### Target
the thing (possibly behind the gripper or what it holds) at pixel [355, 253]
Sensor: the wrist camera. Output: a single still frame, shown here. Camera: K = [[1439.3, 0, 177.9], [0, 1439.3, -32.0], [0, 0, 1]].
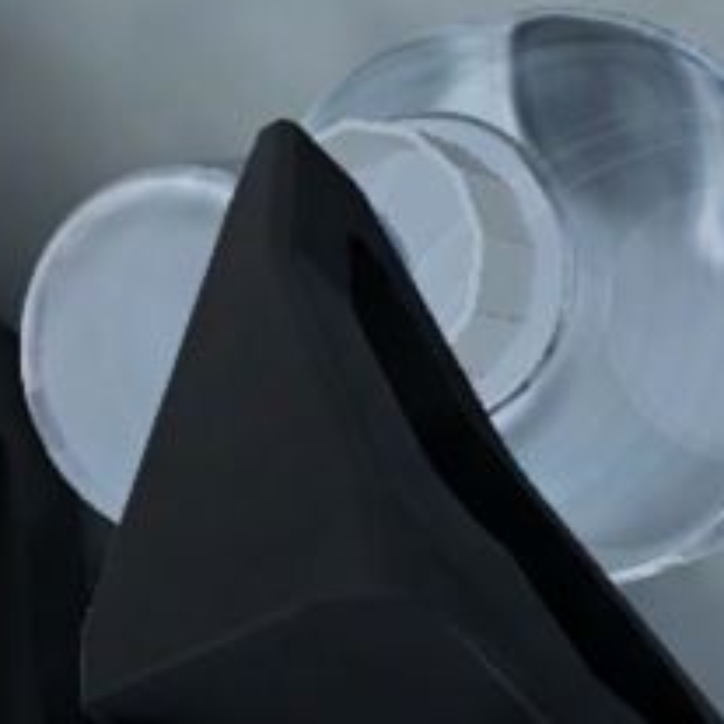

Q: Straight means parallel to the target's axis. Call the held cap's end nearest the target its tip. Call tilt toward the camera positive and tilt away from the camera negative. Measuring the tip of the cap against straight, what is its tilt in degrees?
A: -7°
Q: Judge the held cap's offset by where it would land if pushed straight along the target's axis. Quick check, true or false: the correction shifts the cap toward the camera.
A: False
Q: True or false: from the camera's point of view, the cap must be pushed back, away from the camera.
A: True
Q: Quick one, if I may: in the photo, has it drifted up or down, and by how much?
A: Down, 11.6 mm
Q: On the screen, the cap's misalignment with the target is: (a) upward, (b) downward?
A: (b) downward
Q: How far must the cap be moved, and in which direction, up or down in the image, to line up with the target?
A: 11.6 mm up
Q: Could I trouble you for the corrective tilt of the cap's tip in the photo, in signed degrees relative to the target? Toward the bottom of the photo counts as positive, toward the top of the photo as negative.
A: +6°
